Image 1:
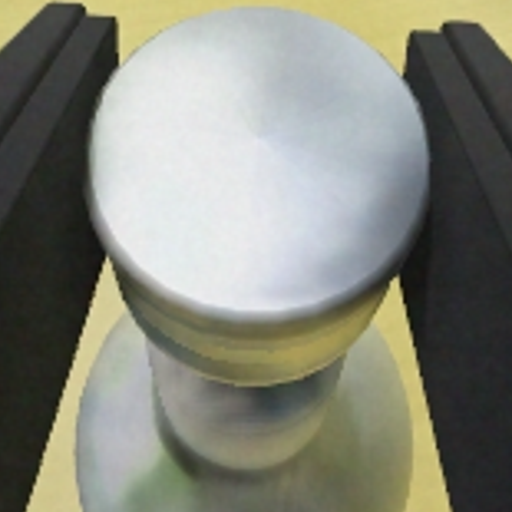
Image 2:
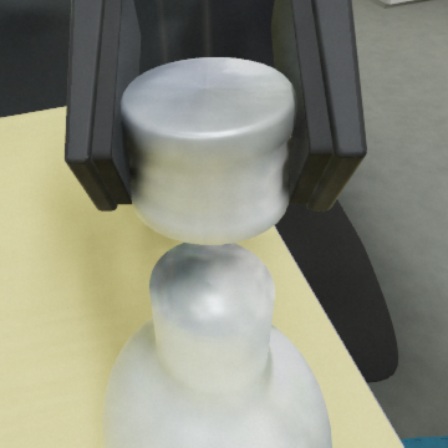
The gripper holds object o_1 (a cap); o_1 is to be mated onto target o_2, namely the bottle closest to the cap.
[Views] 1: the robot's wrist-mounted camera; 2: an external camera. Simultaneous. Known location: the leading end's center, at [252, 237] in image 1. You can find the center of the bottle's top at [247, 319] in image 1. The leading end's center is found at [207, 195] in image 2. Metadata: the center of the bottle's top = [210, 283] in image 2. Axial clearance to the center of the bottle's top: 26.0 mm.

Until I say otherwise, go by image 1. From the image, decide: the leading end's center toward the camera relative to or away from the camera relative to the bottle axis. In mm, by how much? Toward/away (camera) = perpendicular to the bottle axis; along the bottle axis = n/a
0.1 mm toward
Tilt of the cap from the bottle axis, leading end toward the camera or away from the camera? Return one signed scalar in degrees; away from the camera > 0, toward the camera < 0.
+4
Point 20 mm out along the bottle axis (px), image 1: [248, 259]
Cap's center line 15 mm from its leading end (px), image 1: [256, 176]
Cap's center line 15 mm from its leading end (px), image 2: [205, 127]
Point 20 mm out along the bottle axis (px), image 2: [209, 218]
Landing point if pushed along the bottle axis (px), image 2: [208, 283]
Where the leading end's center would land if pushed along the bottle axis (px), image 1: [250, 320]
